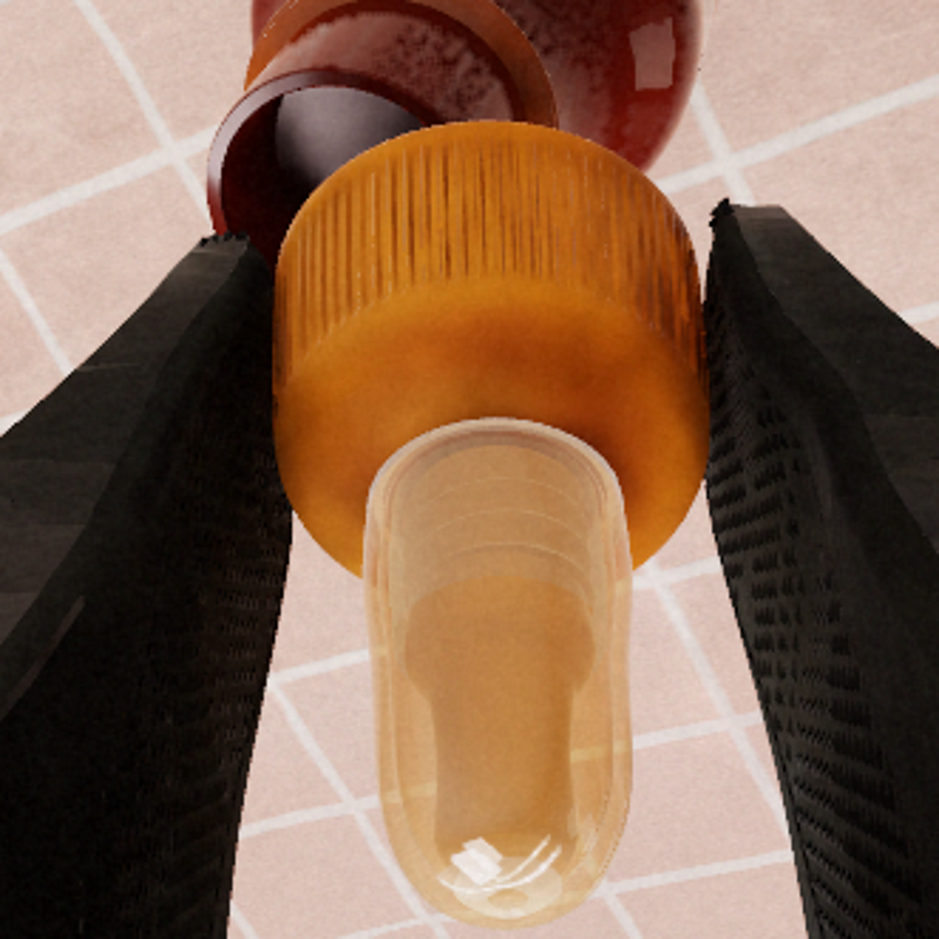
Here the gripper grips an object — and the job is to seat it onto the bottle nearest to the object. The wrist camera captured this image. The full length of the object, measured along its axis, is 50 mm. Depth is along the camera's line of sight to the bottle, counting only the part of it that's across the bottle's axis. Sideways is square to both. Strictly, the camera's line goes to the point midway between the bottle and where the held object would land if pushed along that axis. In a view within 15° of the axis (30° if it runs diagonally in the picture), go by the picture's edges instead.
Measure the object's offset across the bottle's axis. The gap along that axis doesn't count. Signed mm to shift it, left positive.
13 mm

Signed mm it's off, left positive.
-13 mm

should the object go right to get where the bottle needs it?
no

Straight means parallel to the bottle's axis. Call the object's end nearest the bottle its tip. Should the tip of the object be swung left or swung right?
It should be swung right.

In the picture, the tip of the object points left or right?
left

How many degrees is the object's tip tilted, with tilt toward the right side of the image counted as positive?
-17°

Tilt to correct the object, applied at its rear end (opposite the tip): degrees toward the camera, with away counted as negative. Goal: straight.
5°
